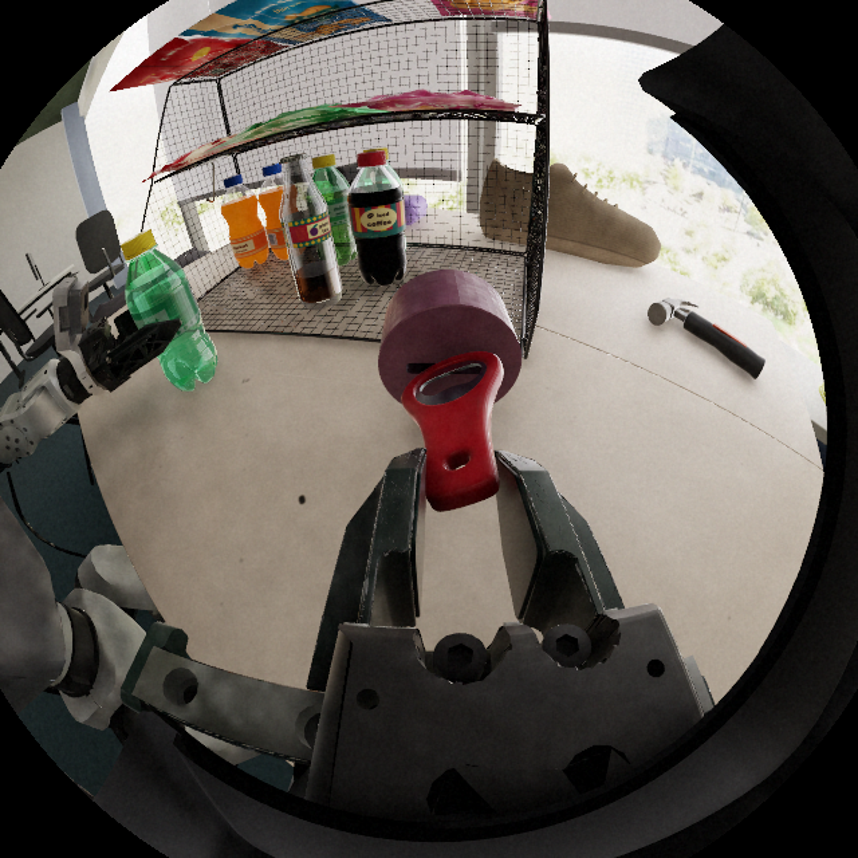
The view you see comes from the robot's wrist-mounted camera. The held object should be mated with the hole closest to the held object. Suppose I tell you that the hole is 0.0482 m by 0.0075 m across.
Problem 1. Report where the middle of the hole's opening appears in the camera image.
[450, 368]

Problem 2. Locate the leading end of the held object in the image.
[448, 362]

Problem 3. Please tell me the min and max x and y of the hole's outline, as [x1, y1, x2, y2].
[406, 362, 494, 374]

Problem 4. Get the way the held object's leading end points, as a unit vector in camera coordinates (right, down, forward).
[0.01, -0.54, 0.84]

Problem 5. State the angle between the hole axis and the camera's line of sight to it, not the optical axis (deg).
39°

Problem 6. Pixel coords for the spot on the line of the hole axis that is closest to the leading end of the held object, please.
[451, 377]

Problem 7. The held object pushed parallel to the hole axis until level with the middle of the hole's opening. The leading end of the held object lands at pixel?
[448, 353]

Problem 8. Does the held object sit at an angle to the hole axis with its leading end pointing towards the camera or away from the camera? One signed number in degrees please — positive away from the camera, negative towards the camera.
17

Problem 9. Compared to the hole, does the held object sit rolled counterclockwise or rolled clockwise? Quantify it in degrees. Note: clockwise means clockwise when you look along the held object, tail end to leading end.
Counterclockwise, 25°

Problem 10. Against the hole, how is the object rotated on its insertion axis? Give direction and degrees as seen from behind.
Anticlockwise 25°

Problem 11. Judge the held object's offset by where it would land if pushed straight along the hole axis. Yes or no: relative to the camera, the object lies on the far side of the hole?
No

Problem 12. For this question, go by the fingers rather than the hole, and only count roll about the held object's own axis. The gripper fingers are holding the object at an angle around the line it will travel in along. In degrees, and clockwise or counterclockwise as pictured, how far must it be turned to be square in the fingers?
22 degrees, clockwise

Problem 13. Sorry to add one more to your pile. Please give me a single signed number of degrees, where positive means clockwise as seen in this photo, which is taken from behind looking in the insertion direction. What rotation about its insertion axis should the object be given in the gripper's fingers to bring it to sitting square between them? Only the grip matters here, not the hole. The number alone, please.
22

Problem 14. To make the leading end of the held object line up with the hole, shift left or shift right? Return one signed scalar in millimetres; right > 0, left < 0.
0.6

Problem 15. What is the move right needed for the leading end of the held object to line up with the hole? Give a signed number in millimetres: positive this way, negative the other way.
0.6
